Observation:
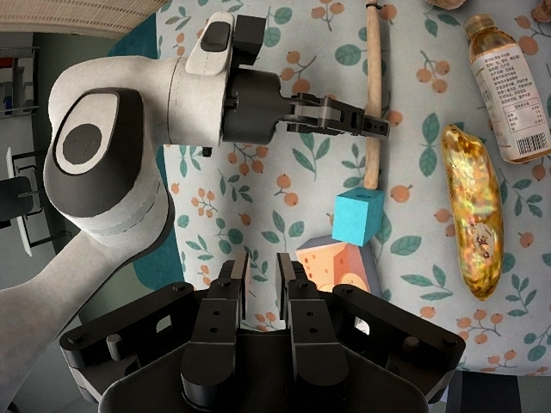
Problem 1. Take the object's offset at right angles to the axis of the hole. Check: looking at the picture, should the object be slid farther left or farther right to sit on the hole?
Farther left

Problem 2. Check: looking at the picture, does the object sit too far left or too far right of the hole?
Too far right
